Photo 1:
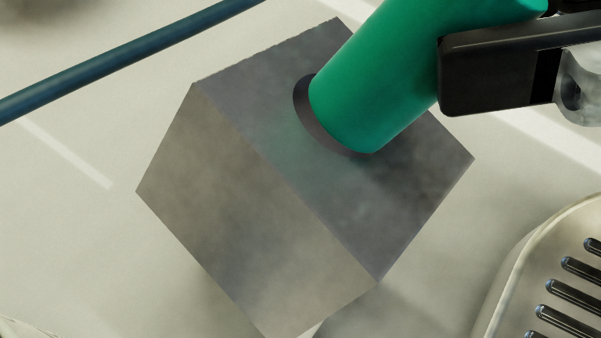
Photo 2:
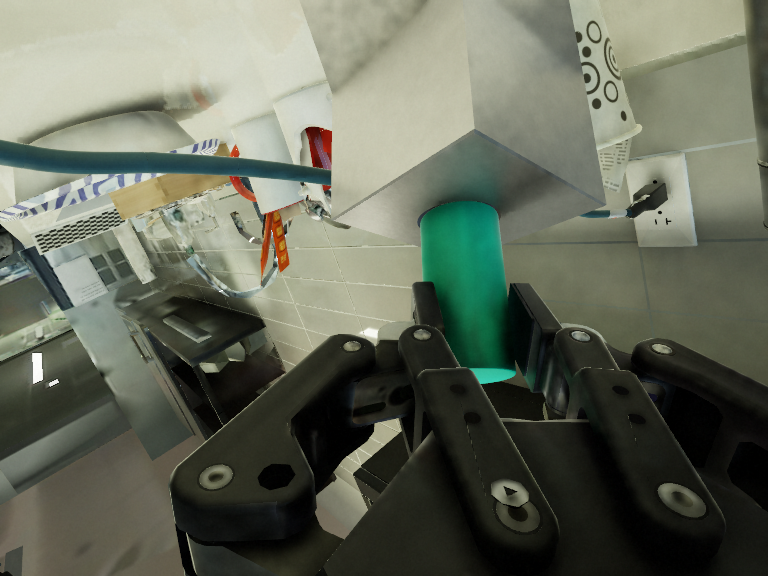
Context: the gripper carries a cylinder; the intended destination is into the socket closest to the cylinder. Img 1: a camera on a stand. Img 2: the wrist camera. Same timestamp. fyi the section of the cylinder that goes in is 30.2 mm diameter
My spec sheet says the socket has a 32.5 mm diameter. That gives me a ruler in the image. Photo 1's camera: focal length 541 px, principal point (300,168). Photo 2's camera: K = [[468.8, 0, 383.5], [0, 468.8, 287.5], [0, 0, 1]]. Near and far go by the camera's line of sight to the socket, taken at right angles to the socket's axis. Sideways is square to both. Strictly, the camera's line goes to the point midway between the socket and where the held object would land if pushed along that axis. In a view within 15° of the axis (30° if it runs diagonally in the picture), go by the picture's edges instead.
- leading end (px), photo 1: (347,113)
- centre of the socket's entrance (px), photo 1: (338,114)
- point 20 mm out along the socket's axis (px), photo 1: (376,71)
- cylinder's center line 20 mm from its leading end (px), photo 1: (389,72)
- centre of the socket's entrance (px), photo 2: (458,220)
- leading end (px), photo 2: (458,220)
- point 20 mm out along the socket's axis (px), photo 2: (462,267)
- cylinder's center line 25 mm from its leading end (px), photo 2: (463,279)
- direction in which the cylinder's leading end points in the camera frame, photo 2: [-0.02, -0.93, 0.37]
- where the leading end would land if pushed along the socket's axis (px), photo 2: (458,217)
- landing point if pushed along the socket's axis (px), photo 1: (345,115)
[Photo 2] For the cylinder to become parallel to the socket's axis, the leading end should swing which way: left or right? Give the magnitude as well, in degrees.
1° right
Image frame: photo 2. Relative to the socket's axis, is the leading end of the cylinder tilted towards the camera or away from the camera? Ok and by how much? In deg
5° away
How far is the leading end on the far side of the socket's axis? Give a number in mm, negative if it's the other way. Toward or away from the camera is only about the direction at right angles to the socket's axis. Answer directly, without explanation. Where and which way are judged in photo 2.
-2.3
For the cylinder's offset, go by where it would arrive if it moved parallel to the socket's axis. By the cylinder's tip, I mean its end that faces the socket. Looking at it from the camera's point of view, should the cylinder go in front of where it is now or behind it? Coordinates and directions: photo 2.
behind
